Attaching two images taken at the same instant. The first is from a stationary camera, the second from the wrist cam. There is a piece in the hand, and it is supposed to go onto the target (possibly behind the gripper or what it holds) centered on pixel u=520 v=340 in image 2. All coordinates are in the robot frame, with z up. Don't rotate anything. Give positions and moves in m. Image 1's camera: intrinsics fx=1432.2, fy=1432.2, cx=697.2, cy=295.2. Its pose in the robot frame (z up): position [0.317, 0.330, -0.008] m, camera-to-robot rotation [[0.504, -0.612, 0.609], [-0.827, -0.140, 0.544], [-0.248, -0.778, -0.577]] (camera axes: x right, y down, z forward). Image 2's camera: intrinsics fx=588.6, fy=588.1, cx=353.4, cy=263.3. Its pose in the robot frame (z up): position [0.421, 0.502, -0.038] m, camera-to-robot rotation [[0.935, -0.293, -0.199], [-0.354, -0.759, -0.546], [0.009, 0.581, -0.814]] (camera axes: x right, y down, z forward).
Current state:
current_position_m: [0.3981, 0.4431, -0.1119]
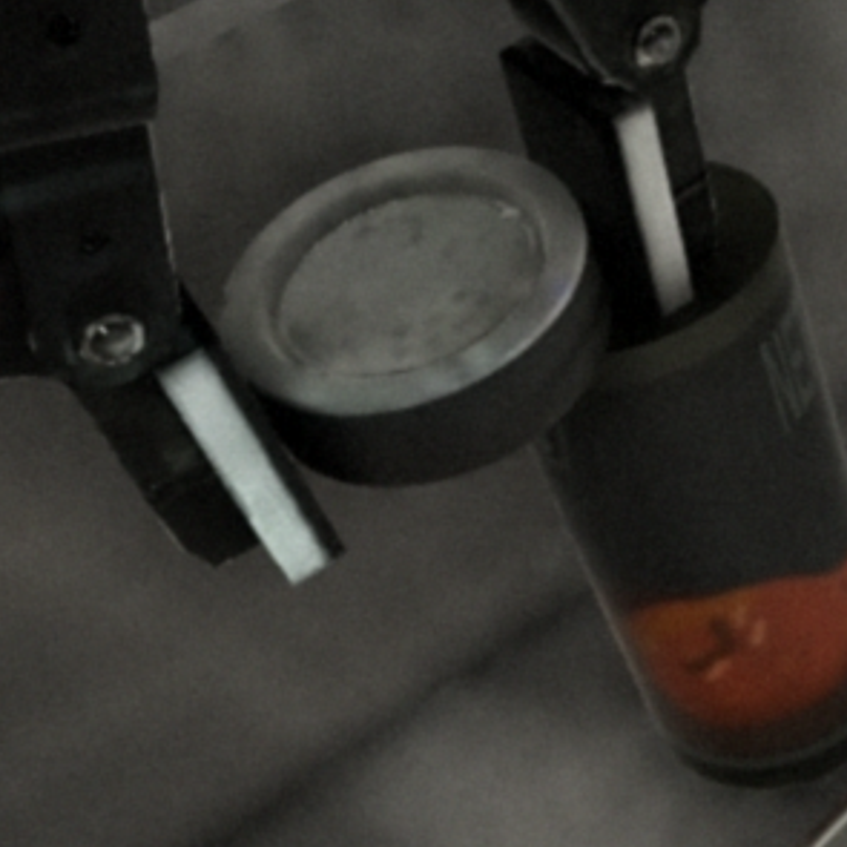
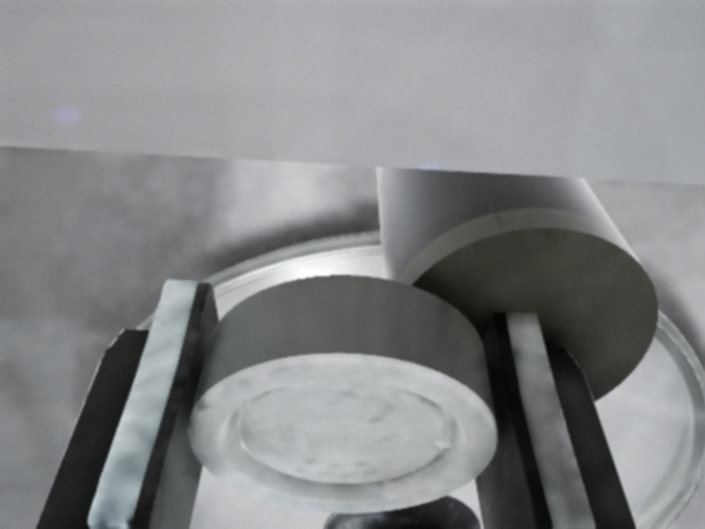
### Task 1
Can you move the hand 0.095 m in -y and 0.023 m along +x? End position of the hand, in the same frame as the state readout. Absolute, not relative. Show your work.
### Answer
Now at [0.3981, 0.4431, -0.1119]
Move by [0.0230, -0.0950, 0.0000]
x: 0.3981 + 0.0230 = 0.4211
y: 0.4431 - 0.0950 = 0.3481
z: -0.1119 + 0.0000 = -0.1119
So: [0.4211, 0.3481, -0.1119]
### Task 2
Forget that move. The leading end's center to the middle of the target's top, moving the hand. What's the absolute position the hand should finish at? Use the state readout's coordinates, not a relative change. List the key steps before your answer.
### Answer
Now at [0.3981, 0.4431, -0.1119]
Move by [0.0255, -0.0077, -0.0041]
x: 0.3981 + 0.0255 = 0.4236
y: 0.4431 - 0.0077 = 0.4354
z: -0.1119 - 0.0041 = -0.1160
So: [0.4236, 0.4354, -0.1160]
